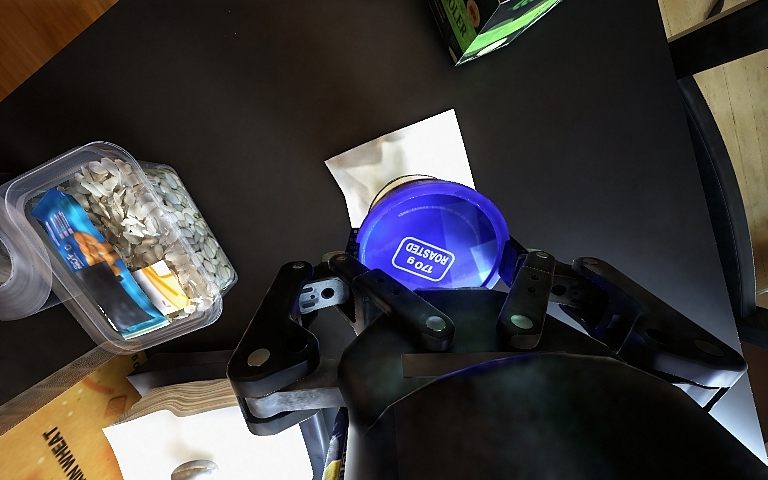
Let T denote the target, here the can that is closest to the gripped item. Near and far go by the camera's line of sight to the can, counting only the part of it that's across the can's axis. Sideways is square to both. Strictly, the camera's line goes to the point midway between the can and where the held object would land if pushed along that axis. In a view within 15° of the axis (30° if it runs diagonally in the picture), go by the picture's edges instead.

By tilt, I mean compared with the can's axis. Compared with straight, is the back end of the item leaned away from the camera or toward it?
Away from the camera
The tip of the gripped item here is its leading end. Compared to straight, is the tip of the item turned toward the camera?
Yes
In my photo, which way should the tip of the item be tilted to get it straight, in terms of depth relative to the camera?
Away from the camera
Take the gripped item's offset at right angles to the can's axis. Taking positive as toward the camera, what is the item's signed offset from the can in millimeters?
-1 mm
